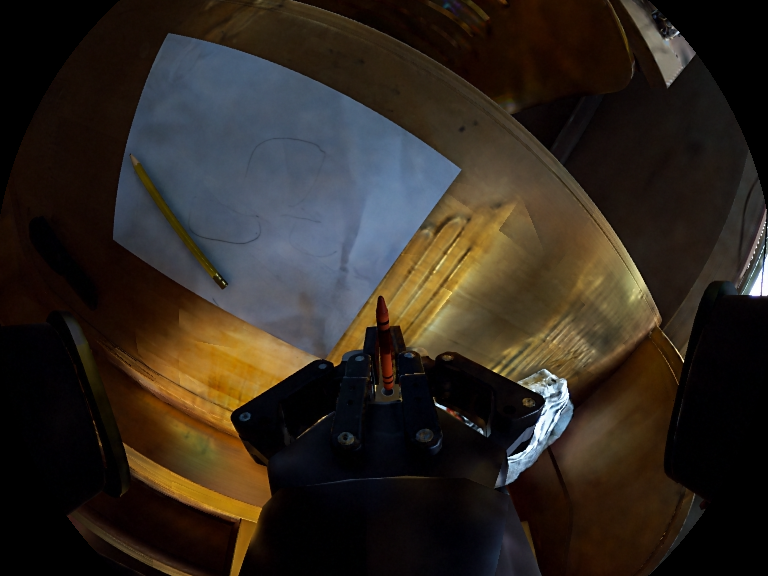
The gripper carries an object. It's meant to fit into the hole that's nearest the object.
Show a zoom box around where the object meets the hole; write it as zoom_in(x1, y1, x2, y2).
zoom_in(330, 340, 430, 440)
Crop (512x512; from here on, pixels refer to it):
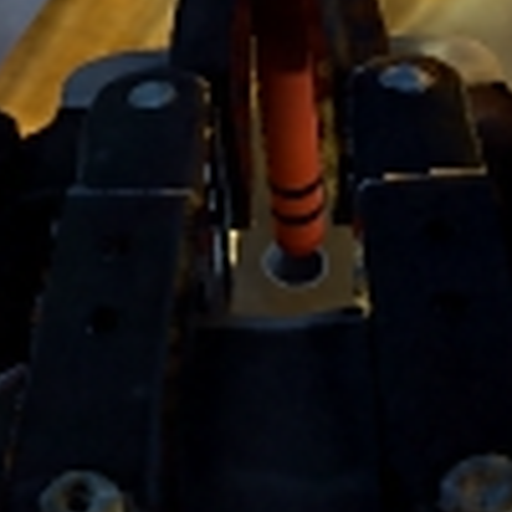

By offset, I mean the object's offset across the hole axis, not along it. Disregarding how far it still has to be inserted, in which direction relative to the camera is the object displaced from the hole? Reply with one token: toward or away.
toward

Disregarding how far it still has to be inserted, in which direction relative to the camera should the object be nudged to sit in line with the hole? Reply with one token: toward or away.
away

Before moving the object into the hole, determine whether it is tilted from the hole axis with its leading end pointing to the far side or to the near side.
Far side

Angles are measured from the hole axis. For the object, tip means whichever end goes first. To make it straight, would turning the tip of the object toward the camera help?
Yes

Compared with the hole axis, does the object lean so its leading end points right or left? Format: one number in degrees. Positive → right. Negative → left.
+8

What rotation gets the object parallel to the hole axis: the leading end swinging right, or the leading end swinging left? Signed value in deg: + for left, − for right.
+8
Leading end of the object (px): (299, 237)
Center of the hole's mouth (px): (295, 263)
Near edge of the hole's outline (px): (291, 285)
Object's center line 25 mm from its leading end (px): (290, 132)
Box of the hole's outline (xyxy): [266, 241, 324, 285]
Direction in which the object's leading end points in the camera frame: [0.06, 0.85, 0.52]
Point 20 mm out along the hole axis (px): (307, 182)
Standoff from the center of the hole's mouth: 8.9 mm
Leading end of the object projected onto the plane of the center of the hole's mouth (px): (294, 272)
